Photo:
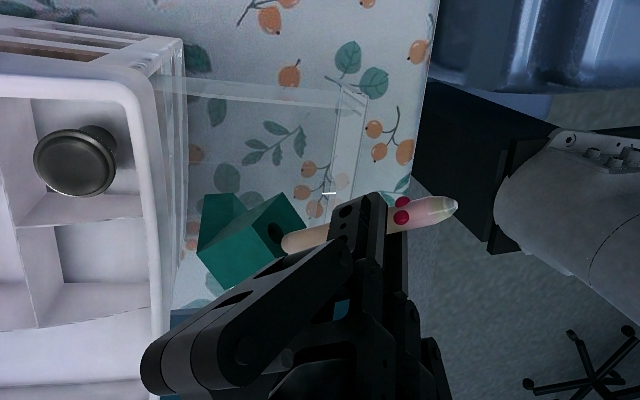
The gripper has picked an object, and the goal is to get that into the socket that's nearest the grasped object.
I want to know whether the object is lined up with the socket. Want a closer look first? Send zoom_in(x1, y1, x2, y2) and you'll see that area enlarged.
zoom_in(240, 200, 340, 300)
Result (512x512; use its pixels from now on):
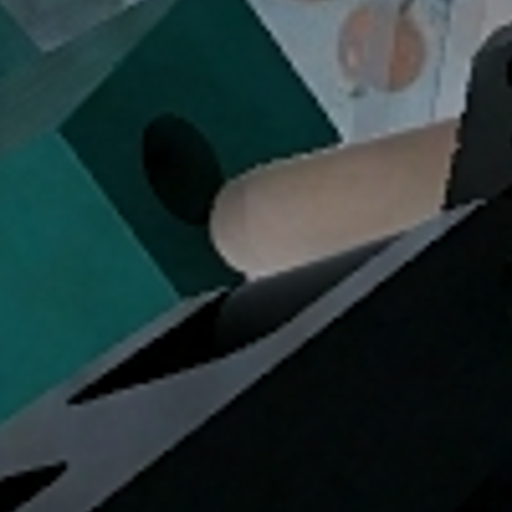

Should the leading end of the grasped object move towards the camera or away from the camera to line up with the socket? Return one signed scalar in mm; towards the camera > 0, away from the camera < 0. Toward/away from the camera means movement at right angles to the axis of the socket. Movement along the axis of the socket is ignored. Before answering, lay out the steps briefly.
Leading end at (225, 231), socket at (184, 169)
Gap along the axis ≈ 3.4 mm
Pushed straight in, it lands at (201, 242)
Its miss has a component of 15.3 px towards the camera
Scale that way ≈ 5.86 px/mm
Offset = 15.3 / 5.86 = 2.6 mm
=> -2.6

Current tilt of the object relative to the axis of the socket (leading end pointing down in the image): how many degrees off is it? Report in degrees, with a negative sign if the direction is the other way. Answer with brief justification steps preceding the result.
Leading end at (225, 231)
20 mm back along its center line: (374, 195)
If it were straight, that would be at (376, 161)
The difference has a component of 29.9 px down in the image
At about 10.35 px/mm, that's 29.9 / 10.35 = 2.9 mm
Its rear end leans asin(2.9 / 20) = 8° that way, so its leading end points up in the image
=> -8

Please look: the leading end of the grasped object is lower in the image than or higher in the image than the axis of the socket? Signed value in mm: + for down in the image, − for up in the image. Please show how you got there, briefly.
Leading end at (225, 231), socket at (184, 169)
Gap along the axis ≈ 3.4 mm
Pushed straight in, it lands at (201, 242)
Its miss has a component of 73.4 px down in the image
Scale that way ≈ 9.63 px/mm
Offset = 73.4 / 9.63 = 7.6 mm
=> 7.6

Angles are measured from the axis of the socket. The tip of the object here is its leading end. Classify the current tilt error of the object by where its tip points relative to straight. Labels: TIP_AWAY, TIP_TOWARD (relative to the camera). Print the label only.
TIP_AWAY

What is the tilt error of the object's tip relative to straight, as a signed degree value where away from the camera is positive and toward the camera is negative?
+7°

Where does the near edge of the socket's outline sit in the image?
(150, 184)

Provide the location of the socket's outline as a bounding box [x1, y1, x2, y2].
[141, 114, 224, 226]

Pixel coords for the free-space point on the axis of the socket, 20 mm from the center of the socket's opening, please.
(329, 97)

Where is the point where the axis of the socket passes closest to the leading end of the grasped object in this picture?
(207, 157)
